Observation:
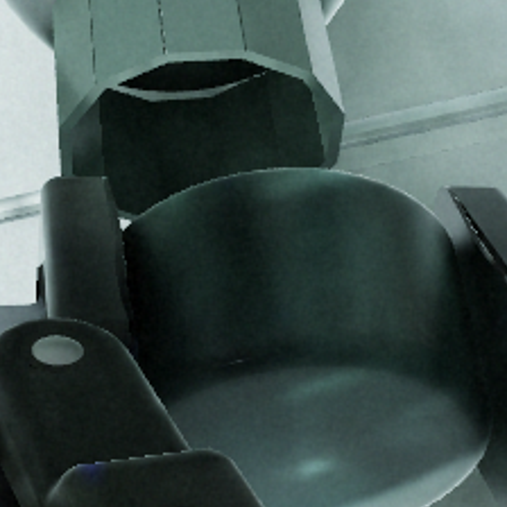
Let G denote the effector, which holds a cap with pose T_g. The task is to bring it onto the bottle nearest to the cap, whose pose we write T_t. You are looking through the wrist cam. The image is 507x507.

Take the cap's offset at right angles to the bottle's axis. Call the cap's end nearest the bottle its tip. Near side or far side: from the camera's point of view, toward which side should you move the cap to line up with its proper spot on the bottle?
Near side
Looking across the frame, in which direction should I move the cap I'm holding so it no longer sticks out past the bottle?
To the left.
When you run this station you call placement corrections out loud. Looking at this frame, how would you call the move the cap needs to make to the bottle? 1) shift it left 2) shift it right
1
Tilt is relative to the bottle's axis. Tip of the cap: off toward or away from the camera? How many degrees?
Away, 4°
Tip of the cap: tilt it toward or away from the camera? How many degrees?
Toward, 4°
